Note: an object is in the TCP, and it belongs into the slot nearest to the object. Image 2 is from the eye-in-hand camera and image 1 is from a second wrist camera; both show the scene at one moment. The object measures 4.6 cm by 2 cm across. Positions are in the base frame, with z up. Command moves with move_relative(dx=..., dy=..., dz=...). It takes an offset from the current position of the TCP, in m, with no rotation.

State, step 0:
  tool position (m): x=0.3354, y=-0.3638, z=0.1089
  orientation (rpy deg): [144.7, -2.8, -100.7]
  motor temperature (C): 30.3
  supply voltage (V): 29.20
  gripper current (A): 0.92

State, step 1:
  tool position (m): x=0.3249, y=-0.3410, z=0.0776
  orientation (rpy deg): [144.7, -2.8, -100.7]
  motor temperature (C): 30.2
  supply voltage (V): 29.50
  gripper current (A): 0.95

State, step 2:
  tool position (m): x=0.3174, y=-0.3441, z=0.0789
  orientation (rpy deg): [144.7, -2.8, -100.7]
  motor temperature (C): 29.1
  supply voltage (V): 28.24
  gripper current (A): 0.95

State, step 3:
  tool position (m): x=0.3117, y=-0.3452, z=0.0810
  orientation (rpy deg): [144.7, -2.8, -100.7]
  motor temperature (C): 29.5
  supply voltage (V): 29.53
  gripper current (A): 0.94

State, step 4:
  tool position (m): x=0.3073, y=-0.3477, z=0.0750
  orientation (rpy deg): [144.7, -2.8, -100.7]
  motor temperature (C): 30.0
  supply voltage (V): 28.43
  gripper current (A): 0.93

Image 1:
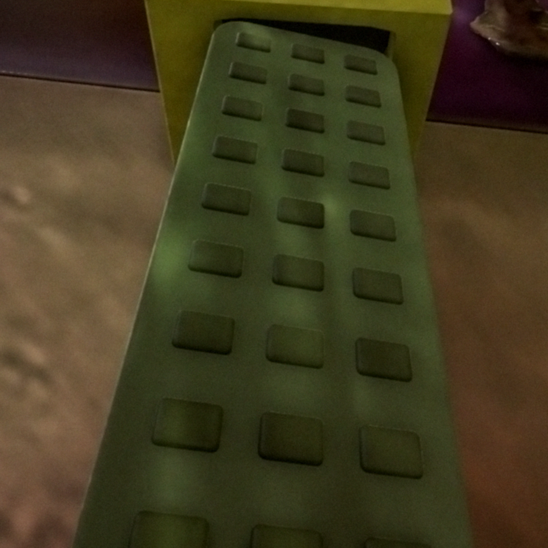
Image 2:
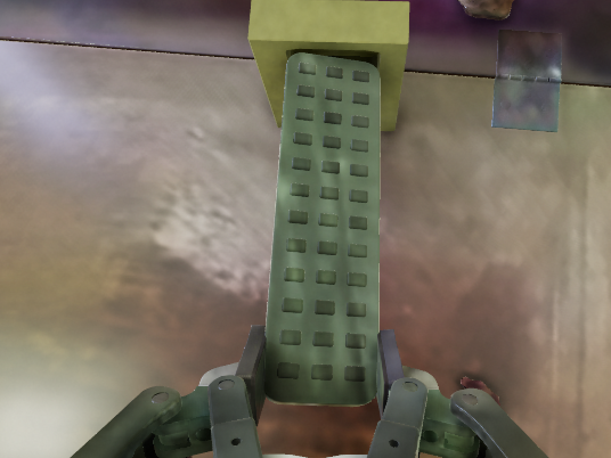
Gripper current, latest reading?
0.93 A
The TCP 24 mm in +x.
move_relative(dx=0.0240, dy=0.0000, dz=0.0000)
